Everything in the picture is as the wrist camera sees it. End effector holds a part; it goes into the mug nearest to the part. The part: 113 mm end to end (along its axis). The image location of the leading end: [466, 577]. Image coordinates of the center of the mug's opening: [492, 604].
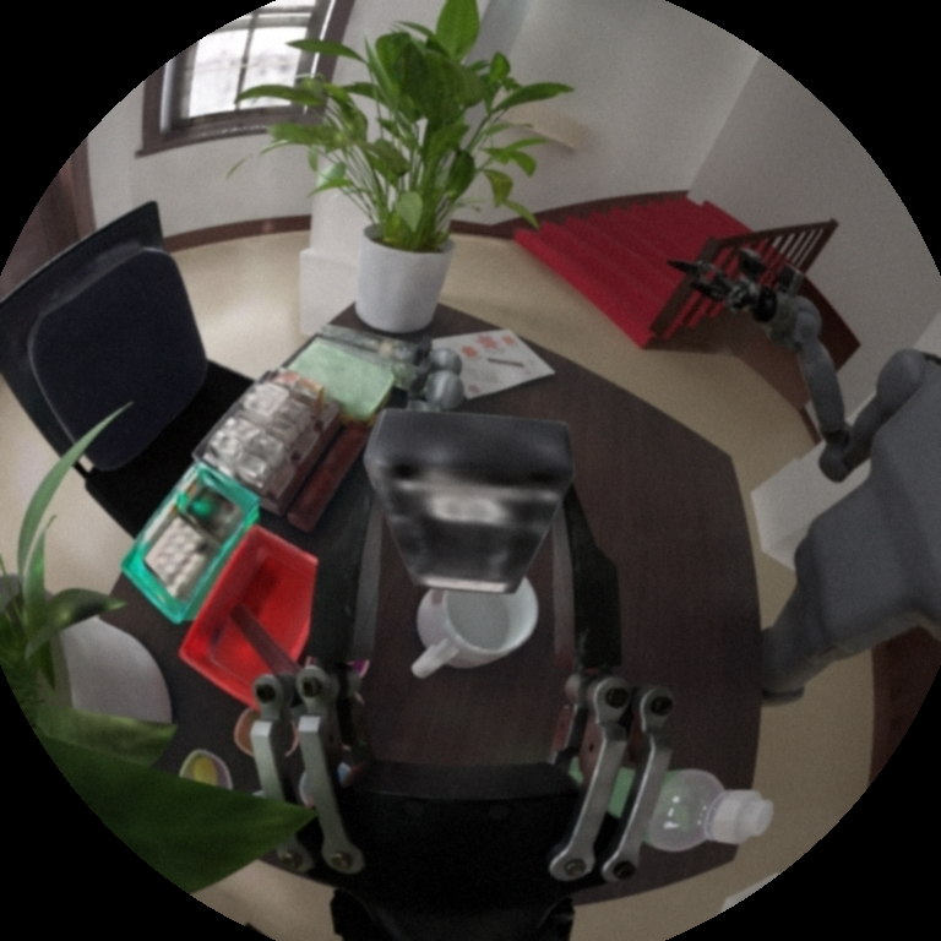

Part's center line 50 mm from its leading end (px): [467, 539]
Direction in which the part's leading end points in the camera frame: [-0.02, 0.58, 0.82]
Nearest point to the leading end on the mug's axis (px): [548, 569]
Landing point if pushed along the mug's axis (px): [431, 611]

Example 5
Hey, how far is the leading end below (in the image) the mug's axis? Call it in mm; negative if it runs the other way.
9

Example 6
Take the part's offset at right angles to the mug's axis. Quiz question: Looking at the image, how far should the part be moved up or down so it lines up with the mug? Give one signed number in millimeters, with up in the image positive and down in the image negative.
+9 mm

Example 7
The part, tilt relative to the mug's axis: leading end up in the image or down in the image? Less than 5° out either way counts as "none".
none

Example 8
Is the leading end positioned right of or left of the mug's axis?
Left

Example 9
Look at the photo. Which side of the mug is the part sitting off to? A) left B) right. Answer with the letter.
A

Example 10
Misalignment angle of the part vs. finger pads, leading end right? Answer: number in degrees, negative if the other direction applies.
0

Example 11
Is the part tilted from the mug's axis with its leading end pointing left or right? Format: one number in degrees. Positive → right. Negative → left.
16
